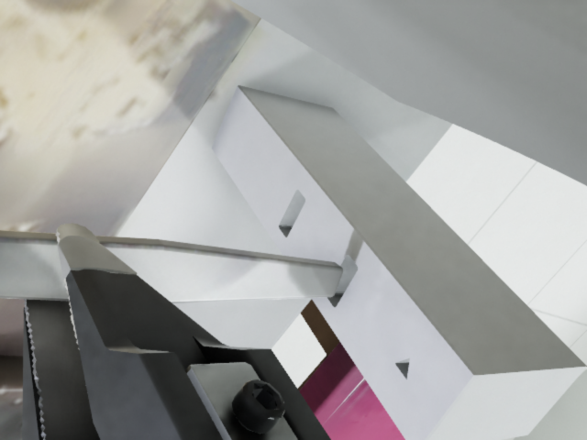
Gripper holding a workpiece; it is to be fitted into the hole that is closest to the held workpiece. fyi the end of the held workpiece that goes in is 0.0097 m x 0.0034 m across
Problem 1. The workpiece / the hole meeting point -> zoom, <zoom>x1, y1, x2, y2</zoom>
<zoom>140, 180, 380, 420</zoom>
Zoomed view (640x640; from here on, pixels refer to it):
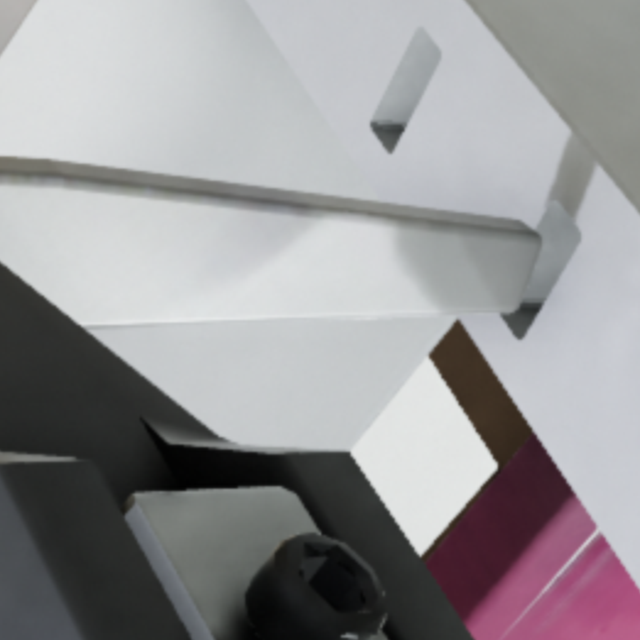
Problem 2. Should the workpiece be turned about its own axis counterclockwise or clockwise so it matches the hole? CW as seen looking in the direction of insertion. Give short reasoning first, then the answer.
Across its leading end, its midline runs from (510, 306) to (536, 226)
Matched to the hole, that would run from (503, 299) to (543, 232)
So it's rolled about 15° counterclockwise
Answer: clockwise
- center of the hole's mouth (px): (537, 270)
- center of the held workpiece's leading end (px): (523, 266)
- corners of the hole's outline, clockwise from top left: (554, 196), (584, 235), (520, 344), (492, 304)
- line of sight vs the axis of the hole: 50 degrees
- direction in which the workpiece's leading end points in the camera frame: [0.81, 0.09, 0.59]
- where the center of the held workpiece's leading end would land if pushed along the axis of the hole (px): (539, 267)
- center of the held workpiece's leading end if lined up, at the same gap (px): (521, 270)
